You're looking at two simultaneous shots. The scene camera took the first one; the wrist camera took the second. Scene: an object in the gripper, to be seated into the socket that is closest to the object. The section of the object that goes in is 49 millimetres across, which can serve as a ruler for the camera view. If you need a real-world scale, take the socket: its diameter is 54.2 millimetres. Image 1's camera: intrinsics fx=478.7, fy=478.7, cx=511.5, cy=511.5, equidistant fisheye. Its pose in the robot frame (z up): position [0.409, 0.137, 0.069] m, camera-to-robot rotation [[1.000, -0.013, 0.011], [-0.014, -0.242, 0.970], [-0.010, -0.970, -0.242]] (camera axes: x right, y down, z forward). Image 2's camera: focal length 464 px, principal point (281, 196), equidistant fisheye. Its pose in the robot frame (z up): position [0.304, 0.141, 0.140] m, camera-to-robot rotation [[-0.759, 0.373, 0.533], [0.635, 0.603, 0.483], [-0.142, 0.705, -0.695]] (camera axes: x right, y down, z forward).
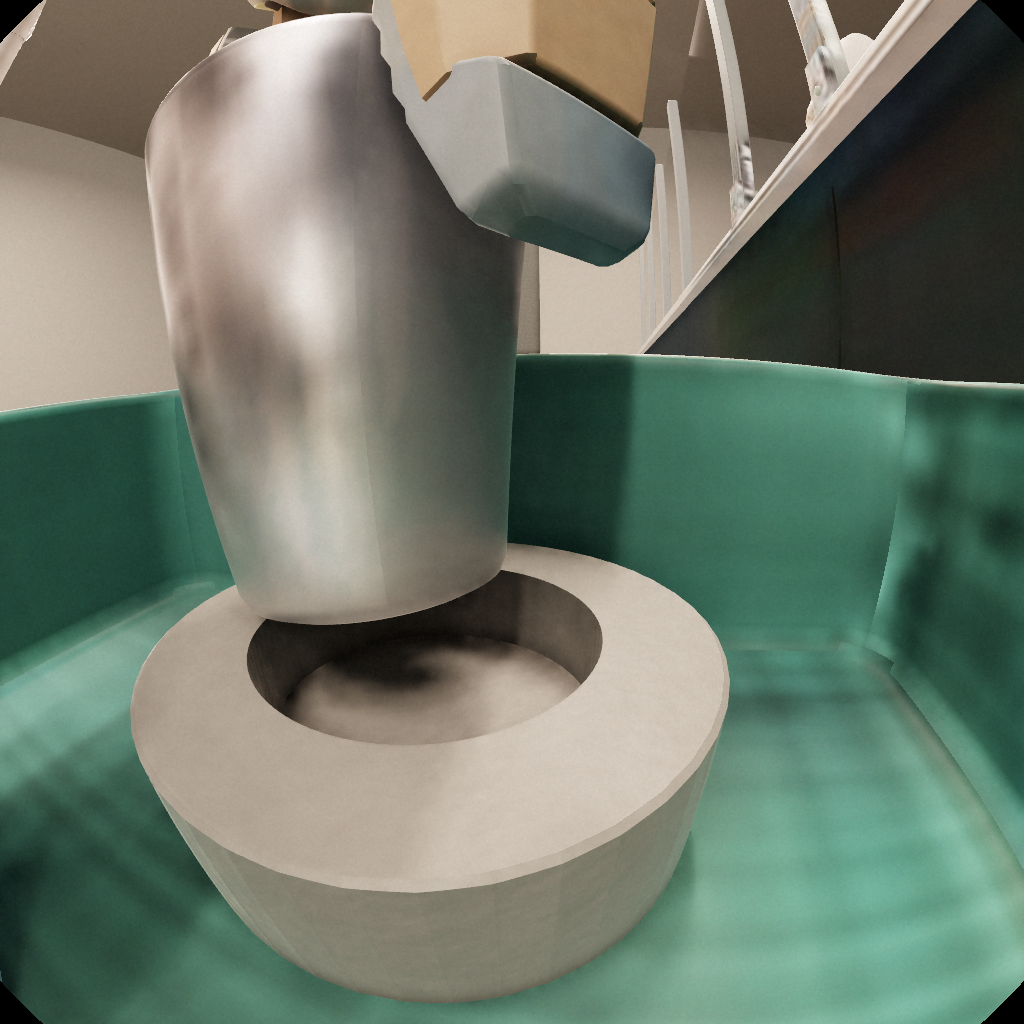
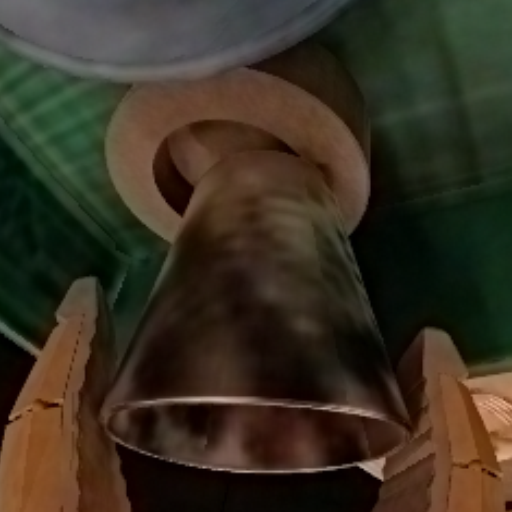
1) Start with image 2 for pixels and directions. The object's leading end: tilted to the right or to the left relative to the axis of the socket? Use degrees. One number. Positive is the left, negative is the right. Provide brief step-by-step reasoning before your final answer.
Leading end at (265, 199)
50 mm back along its center line: (258, 344)
If it were straight, that would be at (232, 341)
The difference has a component of 25.5 px to the right
At about 3.96 px/mm, that's 25.5 / 3.96 = 6.4 mm
Its rear end leans asin(6.4 / 50) = 7° that way, so its leading end points to the left
So: 7

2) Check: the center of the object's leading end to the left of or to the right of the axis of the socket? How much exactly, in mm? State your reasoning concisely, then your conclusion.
Leading end at (265, 199), socket at (231, 186)
Gap along the axis ≈ 4.3 mm
Pushed straight in, it lands at (267, 190)
Its miss has a component of 36.0 px to the right
Scale that way ≈ 3.07 px/mm
Offset = 36.0 / 3.07 = 11.7 mm
So: 11.7 mm right
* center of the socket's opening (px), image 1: (422, 626)
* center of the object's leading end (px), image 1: (374, 581)
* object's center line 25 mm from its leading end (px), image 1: (353, 430)
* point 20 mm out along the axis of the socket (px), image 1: (412, 498)
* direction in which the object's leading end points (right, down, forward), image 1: [0.10, 0.98, 0.15]
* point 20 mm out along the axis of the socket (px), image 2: (216, 232)
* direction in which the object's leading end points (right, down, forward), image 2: [0.01, -0.72, 0.69]
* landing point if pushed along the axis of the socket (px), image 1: (376, 604)

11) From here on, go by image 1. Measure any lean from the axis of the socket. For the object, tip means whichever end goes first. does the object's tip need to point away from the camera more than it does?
yes

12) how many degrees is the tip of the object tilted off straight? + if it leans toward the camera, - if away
+7°
